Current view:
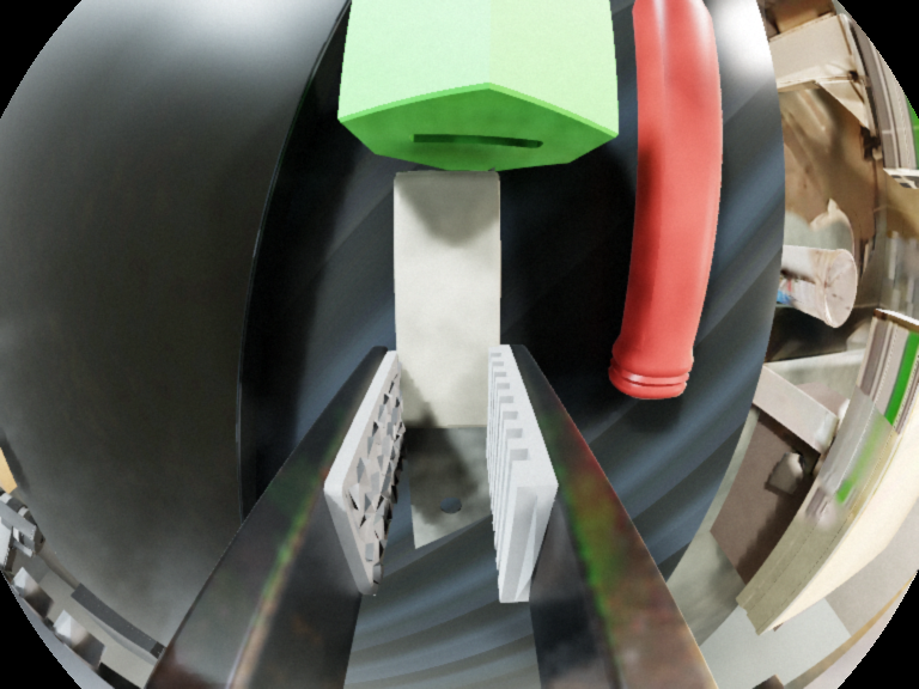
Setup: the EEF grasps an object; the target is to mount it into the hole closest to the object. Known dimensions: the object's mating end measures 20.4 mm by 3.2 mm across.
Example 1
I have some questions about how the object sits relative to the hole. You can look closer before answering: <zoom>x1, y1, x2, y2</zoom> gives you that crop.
<zoom>210, 30, 770, 590</zoom>
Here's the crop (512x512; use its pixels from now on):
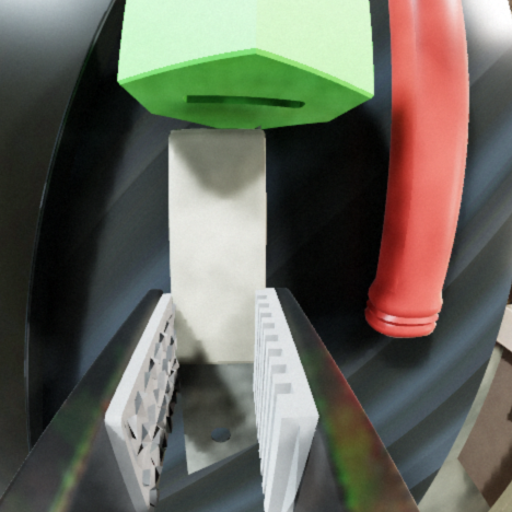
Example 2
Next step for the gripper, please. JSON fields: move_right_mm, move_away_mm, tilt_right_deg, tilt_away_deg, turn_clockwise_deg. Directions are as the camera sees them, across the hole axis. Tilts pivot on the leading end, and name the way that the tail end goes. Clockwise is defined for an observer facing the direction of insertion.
{"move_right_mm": 4.8, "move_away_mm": -6.1, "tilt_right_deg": -1, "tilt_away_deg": 7, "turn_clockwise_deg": -2}
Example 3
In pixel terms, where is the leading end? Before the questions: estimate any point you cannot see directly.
[218, 123]
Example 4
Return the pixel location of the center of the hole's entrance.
[244, 100]
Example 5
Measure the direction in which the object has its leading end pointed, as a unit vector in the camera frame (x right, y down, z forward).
[0.02, -0.98, -0.19]
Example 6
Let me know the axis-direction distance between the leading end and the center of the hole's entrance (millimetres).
4
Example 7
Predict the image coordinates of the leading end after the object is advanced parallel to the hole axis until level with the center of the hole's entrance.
[219, 107]
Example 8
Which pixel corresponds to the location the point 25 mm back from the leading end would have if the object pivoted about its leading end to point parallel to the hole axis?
[215, 241]
